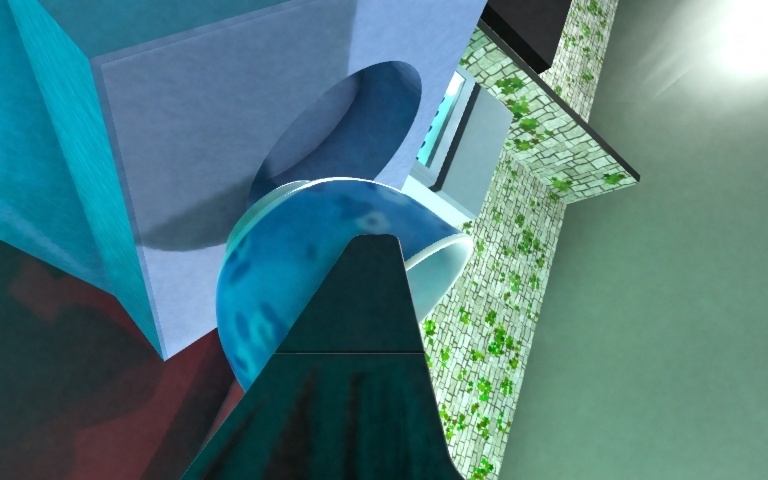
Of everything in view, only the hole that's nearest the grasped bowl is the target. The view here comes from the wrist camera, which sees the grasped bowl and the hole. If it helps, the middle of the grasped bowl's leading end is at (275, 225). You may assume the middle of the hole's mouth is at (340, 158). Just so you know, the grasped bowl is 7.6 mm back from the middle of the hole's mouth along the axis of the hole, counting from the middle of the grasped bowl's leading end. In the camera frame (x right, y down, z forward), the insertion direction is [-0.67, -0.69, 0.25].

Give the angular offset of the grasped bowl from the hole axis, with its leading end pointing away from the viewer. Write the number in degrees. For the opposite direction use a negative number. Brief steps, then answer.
If it were straight, the grasped bowl would be seen about 66° from end-on
It's seen about 63° from end-on
Its rear end leans 66 - 63 = 3° toward the viewer, so its leading end points away from the viewer
Answer: +3
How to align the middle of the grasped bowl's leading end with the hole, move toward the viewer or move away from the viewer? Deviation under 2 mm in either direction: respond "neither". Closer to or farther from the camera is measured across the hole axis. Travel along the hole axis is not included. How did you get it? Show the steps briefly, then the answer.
Leading end at (275, 225), hole at (340, 158)
Gap along the axis ≈ 7.6 mm
Pushed straight in, it lands at (261, 209)
Its miss has a component of 16.7 px toward the viewer
Scale that way ≈ 1.27 px/mm
Offset = 16.7 / 1.27 = 13.1 mm
Answer: away
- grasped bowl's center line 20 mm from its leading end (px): (314, 267)
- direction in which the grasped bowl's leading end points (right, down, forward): [-0.67, -0.68, 0.31]
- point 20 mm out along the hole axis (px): (378, 196)
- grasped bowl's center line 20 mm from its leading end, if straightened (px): (315, 268)
